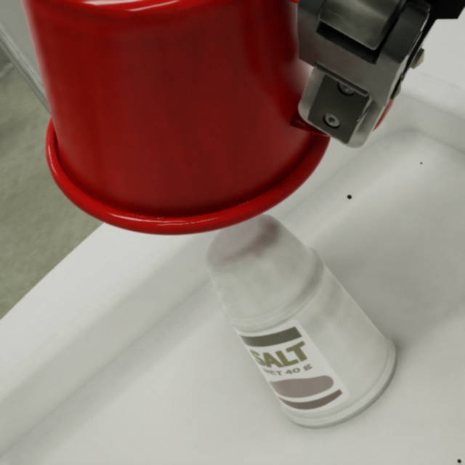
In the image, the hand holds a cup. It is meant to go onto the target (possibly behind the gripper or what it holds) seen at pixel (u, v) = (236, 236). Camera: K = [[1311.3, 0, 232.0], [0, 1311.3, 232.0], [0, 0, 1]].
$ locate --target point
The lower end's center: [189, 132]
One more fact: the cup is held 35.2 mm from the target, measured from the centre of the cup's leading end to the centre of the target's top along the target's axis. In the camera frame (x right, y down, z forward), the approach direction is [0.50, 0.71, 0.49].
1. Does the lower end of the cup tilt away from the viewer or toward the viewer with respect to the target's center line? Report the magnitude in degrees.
Away, 21 degrees
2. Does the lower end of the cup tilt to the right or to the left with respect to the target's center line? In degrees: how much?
Left, 18 degrees
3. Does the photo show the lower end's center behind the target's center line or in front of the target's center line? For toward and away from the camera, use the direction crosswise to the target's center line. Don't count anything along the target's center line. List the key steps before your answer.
Lower end at [189, 132], target at [236, 236]
Gap along the axis ≈ 35.2 mm
Pushed straight on, it lands at [244, 211]
Its miss has a component of 15.5 px away from the viewer
Scale that way ≈ 1.5 px/mm
Offset = 15.5 / 1.5 = 10.3 mm
=> Behind
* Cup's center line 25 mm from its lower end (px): [179, 72]
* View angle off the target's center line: 60 degrees
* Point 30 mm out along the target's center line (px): [188, 167]
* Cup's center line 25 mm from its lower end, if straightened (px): [148, 71]
